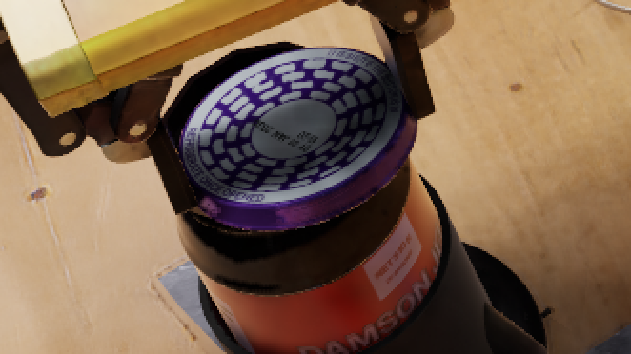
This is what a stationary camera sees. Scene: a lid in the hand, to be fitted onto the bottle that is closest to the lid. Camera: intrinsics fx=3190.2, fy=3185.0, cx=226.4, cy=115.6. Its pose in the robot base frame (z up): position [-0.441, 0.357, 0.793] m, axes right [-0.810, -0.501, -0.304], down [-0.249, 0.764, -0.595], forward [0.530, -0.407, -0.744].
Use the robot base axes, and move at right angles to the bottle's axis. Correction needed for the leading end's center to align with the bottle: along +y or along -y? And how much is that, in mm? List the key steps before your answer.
Move right ≈ -8.2 mm, along [-0.62, -0.78, 0.00]
Move to the far side ≈ 25.1 mm, along [0.78, -0.62, 0.00]
y: -8.2 × -0.78 + 25.1 × -0.62 = -9.2 mm
So: -y, 9.2 mm
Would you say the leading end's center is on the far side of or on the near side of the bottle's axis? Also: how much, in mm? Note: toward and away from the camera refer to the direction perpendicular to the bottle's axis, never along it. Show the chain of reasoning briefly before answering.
Leading end at (300, 147), bottle at (256, 124)
Gap along the axis ≈ 11.6 mm
Pushed straight on, it lands at (312, 172)
Its miss has a component of 67.0 px to the near side
Scale that way ≈ 2.67 px/mm
Offset = 67.0 / 2.67 = 25.1 mm
So: near side, 25.1 mm
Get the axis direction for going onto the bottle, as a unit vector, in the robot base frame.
[0.00, 0.00, -1.00]
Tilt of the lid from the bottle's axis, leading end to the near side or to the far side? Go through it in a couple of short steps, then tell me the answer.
If it were straight, the lid would be seen about 41° from end-on
It's seen about 51° from end-on
Its top leans 51 - 41 = 10° to the far side, so its leading end points to the near side
So: near side
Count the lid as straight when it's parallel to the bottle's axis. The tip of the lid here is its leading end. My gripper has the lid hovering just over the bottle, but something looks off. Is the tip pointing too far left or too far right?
Too far left.
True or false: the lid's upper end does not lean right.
false
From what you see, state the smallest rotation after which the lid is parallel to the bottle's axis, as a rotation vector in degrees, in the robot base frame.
[-10, -5, 0]
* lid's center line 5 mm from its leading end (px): (295, 134)
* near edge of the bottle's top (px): (292, 197)
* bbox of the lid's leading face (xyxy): [184, 67, 418, 232]
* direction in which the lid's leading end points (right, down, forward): [0.28, 0.74, 0.61]
